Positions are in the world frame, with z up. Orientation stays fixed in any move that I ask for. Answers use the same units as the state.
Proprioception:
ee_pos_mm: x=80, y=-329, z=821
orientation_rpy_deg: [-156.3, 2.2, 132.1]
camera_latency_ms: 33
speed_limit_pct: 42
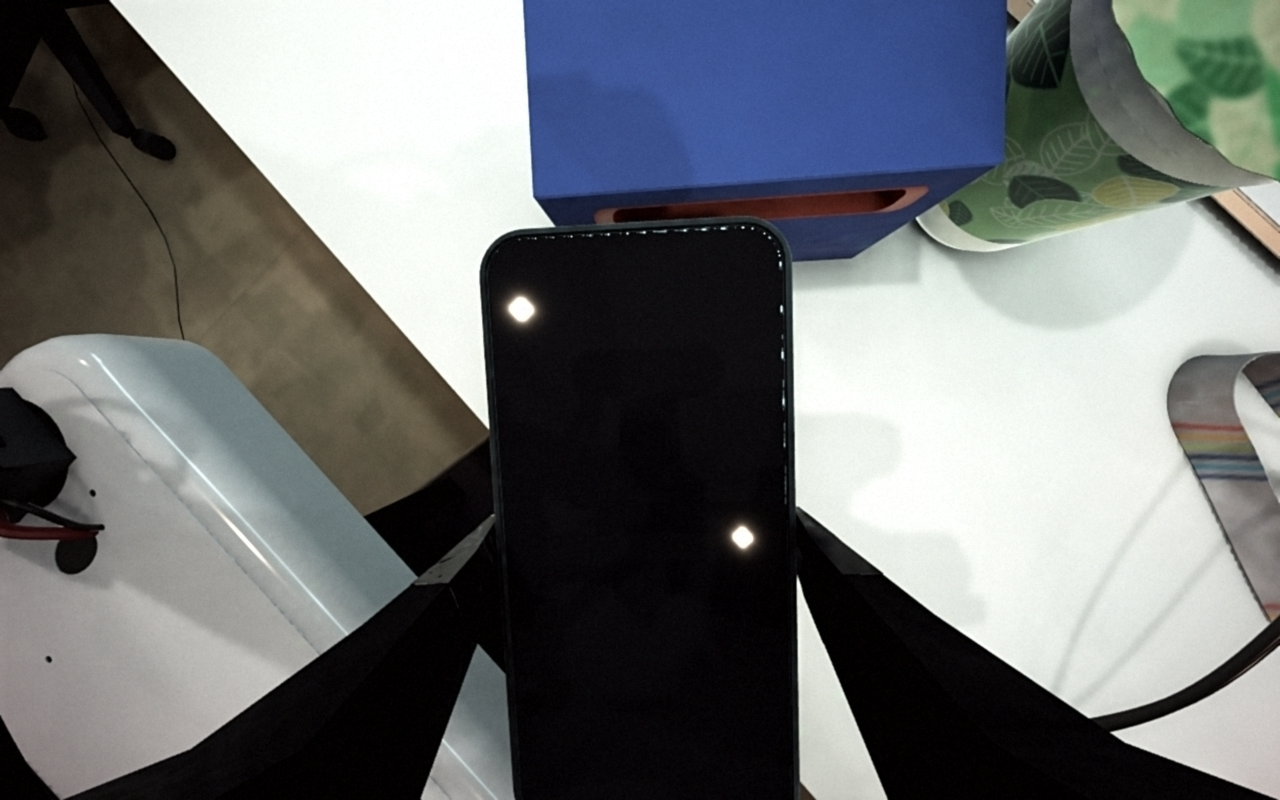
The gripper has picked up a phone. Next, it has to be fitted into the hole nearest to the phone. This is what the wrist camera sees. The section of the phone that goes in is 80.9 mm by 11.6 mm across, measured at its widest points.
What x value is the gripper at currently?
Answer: 80 mm
